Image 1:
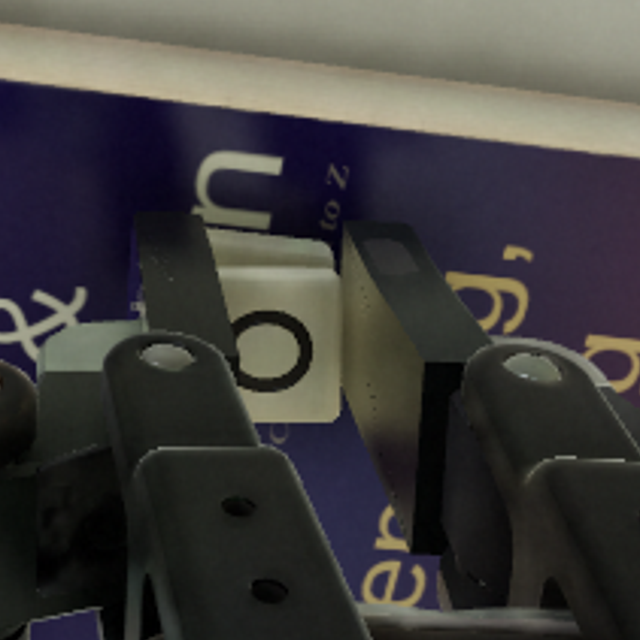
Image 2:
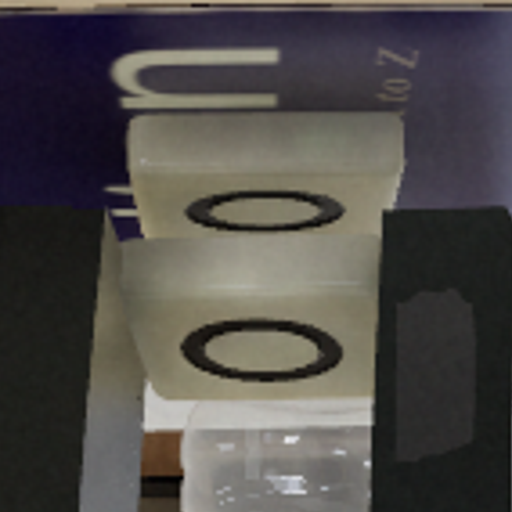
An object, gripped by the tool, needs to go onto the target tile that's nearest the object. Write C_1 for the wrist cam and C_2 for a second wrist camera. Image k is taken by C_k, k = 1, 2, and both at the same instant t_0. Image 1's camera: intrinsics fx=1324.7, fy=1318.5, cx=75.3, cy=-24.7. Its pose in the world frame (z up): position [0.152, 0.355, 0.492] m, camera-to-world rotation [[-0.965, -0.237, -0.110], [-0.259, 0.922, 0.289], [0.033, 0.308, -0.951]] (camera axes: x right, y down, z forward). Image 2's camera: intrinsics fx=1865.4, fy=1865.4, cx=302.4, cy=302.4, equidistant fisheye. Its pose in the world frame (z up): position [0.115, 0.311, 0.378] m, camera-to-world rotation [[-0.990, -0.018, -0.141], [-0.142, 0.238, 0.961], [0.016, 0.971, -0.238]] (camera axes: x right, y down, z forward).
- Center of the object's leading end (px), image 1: (261, 339)
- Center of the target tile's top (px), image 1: (254, 312)
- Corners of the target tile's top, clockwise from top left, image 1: (195, 240), (339, 257), (310, 382), (170, 367)
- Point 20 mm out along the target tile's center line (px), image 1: (281, 405)
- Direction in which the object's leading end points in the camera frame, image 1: [-0.01, -0.09, 1.00]
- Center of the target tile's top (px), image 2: (265, 211)
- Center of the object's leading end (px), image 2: (265, 296)
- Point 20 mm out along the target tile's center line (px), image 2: (269, 482)
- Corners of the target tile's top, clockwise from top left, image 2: (125, 172), (408, 170), (388, 245), (141, 248)
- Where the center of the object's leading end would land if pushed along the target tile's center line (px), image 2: (264, 210)
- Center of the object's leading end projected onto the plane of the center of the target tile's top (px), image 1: (253, 311)

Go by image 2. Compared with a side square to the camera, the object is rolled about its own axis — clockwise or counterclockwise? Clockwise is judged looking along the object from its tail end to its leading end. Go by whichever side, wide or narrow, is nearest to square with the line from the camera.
Counterclockwise

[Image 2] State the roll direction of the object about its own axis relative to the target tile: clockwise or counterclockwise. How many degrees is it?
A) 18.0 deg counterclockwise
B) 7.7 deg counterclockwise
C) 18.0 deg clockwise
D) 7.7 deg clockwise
B

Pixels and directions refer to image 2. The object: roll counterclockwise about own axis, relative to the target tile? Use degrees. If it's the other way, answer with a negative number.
7.7

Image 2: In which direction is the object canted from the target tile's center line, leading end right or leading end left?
Right

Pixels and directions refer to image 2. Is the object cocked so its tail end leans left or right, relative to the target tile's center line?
Left

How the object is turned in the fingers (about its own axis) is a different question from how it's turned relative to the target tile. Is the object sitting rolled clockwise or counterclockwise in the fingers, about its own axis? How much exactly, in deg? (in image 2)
2.1 deg counterclockwise

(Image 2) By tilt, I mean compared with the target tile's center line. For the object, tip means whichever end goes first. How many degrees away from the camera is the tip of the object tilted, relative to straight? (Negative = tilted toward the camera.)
12.4°

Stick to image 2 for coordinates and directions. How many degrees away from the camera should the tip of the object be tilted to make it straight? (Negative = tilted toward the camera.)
-12.4°
